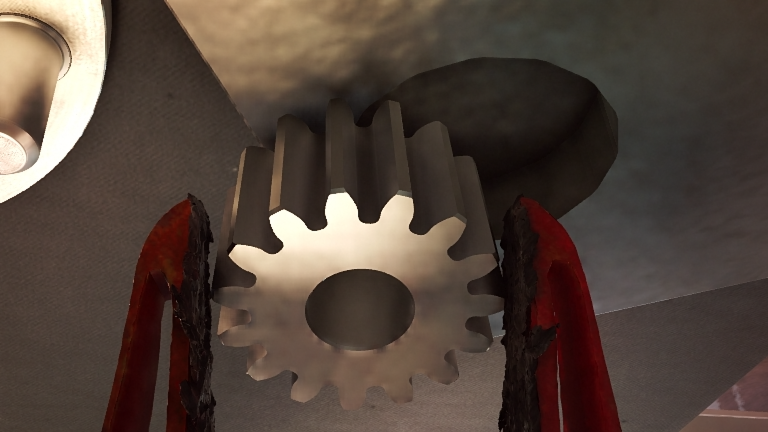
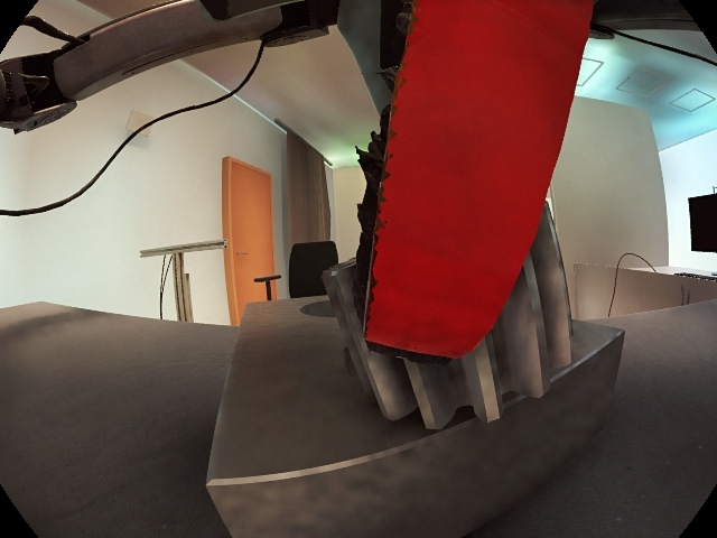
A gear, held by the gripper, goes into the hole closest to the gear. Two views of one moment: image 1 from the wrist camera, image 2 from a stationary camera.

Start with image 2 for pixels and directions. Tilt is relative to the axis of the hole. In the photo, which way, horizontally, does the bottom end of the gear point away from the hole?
Right

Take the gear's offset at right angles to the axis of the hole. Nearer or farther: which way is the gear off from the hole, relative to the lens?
Nearer

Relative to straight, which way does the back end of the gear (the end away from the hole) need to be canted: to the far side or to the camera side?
Far side

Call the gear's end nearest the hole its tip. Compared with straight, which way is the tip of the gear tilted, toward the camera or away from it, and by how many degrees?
Away from the camera, 6°

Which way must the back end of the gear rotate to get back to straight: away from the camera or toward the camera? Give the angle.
Away from the camera, 6°

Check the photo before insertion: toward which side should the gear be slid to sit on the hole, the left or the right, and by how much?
The left, 10 mm

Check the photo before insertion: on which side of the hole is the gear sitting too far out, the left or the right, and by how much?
The right, 10 mm
